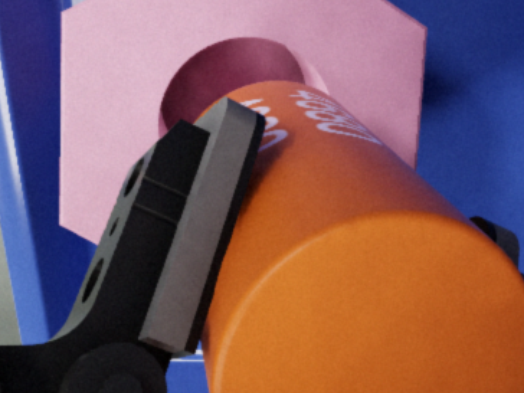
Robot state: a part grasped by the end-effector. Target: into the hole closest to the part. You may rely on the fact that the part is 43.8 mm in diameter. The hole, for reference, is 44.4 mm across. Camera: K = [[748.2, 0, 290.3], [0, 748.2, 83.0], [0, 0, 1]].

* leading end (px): [272, 175]
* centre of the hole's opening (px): [247, 124]
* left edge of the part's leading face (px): [173, 182]
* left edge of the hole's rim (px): [158, 127]
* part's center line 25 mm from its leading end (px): [297, 220]
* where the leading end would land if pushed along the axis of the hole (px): [259, 149]

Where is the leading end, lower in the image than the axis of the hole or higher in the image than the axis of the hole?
lower

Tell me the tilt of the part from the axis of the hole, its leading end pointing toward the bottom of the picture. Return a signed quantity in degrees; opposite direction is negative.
-4.5

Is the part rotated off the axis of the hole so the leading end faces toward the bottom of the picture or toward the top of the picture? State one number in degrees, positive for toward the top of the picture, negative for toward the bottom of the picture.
4.5

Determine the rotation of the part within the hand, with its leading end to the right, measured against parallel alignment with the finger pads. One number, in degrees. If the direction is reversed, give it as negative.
0.7

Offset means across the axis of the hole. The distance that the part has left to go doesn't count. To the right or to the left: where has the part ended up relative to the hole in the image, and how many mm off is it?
To the right, 3.1 mm

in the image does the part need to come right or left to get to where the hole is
left
